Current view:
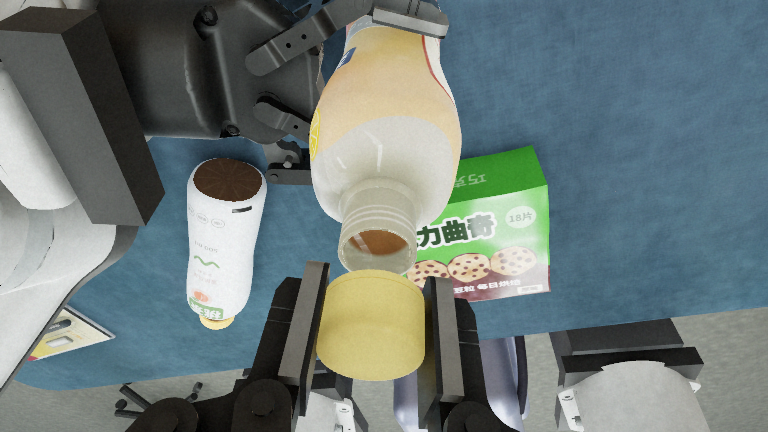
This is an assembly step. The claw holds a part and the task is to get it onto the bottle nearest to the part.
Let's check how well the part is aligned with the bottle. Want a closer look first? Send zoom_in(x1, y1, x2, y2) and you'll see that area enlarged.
zoom_in(280, 140, 520, 380)
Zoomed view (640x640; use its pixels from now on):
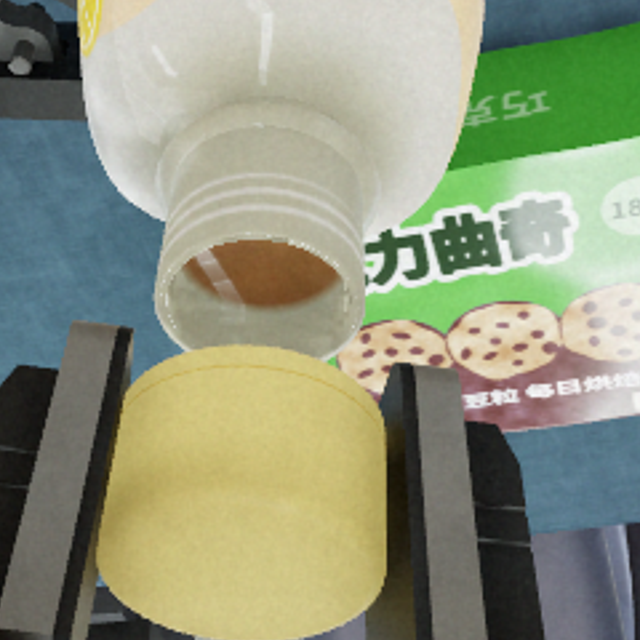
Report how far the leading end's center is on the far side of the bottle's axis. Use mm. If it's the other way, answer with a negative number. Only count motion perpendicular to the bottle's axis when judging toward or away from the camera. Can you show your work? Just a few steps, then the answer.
Leading end at (251, 429), bottle at (259, 307)
Gap along the axis ≈ 14.4 mm
Pushed straight on, it lands at (257, 334)
Its miss has a component of 26.6 px away from the camera
Scale that way ≈ 5.37 px/mm
Offset = 26.6 / 5.37 = 5.0 mm
So: +5.0
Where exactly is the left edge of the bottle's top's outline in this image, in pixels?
(152, 300)
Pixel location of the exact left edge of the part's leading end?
(118, 419)
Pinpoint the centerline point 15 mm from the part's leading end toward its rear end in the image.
(242, 547)
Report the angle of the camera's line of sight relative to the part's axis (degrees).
54°
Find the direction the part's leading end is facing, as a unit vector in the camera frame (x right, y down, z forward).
[0.05, -0.68, 0.73]
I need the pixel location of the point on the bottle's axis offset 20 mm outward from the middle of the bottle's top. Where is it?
(249, 445)
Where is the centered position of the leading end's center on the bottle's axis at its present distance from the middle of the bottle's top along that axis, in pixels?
(252, 403)
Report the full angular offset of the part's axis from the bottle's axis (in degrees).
0°
